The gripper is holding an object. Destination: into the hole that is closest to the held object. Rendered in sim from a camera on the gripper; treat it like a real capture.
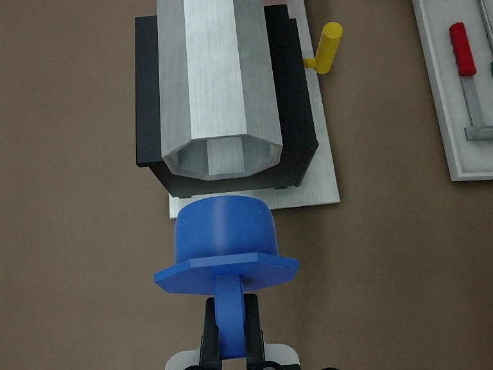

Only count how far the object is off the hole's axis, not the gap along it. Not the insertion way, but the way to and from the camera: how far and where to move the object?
4.7 mm closer to the camera
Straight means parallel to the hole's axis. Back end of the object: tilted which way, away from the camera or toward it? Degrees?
Toward the camera, 9°
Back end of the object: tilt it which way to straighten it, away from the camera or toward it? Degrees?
Away from the camera, 9°
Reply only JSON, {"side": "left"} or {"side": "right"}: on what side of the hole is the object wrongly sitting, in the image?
{"side": "left"}
